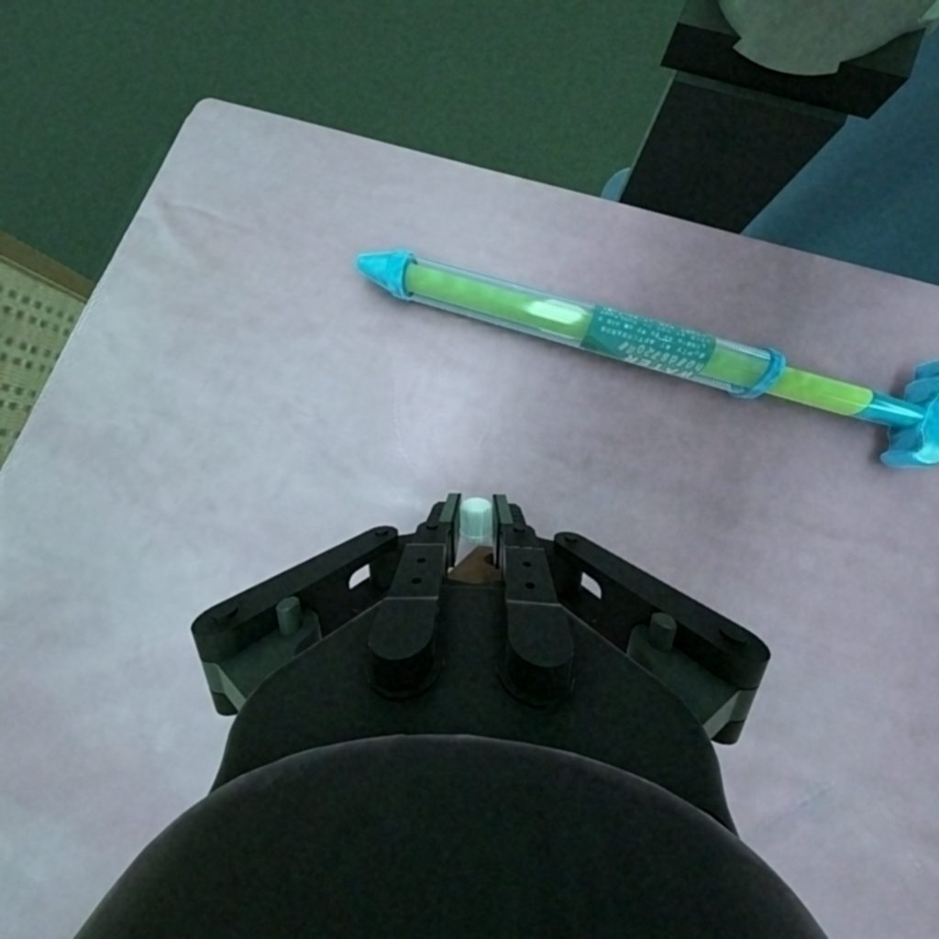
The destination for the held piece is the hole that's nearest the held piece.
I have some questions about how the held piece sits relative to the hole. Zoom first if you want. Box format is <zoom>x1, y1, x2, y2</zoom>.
<zoom>410, 480, 550, 620</zoom>
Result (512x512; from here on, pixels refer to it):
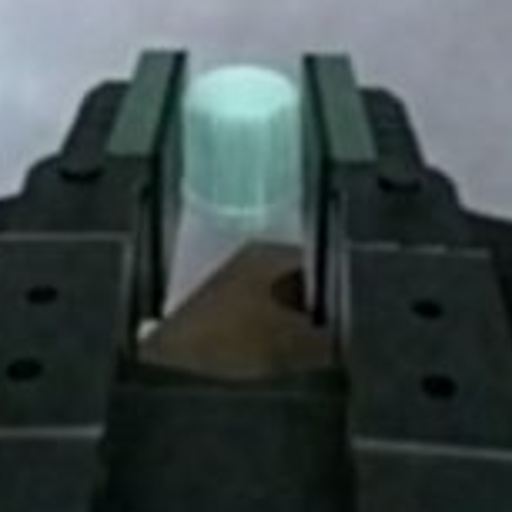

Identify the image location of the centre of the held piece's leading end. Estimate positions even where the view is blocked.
x=243, y=194

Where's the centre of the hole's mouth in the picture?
x=332, y=288

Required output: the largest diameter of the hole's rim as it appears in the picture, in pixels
126

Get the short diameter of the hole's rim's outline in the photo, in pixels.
53

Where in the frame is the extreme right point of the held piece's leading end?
x=305, y=193

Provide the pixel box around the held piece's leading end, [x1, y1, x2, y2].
[181, 160, 305, 231]

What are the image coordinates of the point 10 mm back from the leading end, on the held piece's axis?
x=241, y=132

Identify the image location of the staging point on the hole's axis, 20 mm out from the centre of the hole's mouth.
x=327, y=156

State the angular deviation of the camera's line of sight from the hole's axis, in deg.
66

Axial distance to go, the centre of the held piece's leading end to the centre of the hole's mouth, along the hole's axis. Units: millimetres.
16 mm

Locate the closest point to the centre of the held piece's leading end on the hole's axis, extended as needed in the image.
x=328, y=184

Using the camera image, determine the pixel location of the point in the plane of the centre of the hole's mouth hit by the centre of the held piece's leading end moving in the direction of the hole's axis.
x=248, y=300

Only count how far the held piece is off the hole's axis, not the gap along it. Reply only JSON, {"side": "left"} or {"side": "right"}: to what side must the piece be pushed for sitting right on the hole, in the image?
{"side": "right"}

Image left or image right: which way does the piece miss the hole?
Image left

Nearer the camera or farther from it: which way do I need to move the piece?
Farther from it.

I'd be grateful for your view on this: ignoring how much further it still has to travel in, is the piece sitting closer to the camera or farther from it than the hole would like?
closer

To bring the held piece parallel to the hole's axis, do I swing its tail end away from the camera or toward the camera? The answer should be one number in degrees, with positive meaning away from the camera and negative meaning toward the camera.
15

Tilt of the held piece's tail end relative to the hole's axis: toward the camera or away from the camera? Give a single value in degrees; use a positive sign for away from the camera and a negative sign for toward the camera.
-15

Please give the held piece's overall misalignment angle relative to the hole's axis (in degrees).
15
